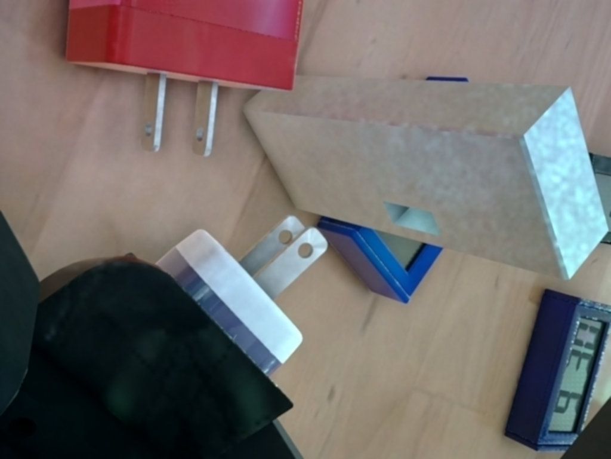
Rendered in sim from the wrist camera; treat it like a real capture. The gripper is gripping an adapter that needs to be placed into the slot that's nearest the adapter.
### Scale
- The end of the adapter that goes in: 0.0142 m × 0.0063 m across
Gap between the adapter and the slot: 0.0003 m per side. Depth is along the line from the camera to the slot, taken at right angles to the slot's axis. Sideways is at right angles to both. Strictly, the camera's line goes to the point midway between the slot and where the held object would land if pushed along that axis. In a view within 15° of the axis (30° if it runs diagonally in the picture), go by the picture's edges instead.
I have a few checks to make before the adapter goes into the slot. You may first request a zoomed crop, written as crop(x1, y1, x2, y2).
crop(90, 50, 450, 410)
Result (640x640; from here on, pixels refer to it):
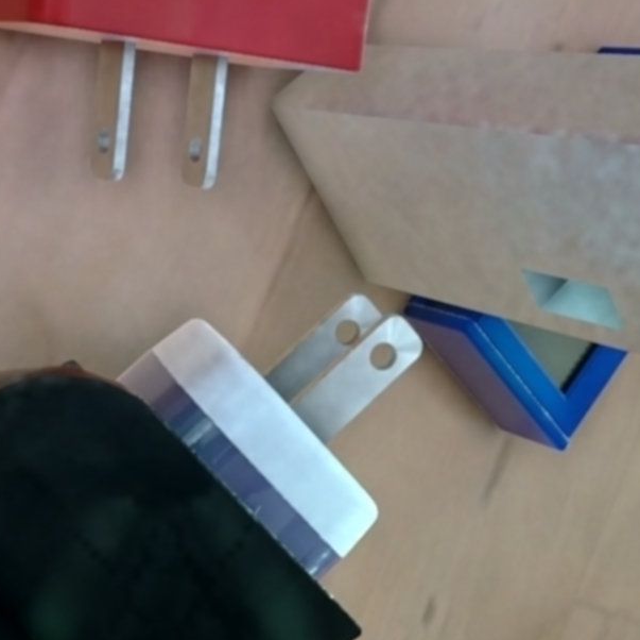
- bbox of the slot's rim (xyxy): [520, 268, 625, 331]
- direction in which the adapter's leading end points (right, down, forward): [0.73, -0.67, 0.12]
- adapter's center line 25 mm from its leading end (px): (235, 460)
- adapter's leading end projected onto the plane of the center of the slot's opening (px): (493, 218)
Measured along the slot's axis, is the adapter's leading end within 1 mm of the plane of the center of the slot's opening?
no
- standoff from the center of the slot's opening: 19.2 mm
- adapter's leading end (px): (391, 316)
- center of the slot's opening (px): (571, 299)
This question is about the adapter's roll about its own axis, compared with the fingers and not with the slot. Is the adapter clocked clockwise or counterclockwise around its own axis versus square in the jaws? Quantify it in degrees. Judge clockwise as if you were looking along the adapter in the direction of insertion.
counterclockwise, 7°
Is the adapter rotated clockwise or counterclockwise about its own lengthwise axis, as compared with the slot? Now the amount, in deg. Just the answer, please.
counterclockwise, 11°
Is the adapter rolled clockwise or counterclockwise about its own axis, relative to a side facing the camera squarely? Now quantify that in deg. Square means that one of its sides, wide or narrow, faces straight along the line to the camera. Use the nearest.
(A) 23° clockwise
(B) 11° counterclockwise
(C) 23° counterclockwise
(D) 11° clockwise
A
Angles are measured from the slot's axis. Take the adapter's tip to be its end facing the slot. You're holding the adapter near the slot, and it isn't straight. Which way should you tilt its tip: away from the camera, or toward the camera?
away
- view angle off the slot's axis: 61°
